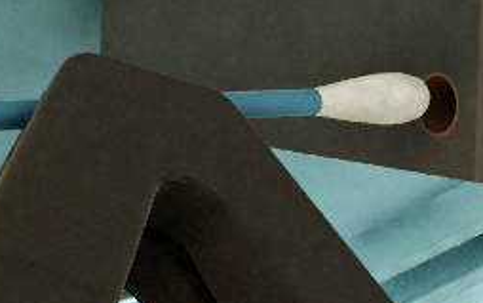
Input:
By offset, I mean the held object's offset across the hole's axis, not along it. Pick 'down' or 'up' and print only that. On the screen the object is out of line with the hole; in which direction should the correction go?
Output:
down
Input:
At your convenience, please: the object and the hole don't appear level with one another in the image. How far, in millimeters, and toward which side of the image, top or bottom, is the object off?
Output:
Toward the top, 1 mm
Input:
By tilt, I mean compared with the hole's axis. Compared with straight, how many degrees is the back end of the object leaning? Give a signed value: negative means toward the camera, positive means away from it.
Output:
-7°
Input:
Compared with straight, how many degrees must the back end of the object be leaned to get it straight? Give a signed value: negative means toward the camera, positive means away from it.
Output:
+7°
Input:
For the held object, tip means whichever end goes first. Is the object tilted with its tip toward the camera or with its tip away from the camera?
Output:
It's tilted 7° with its tip away from the camera.
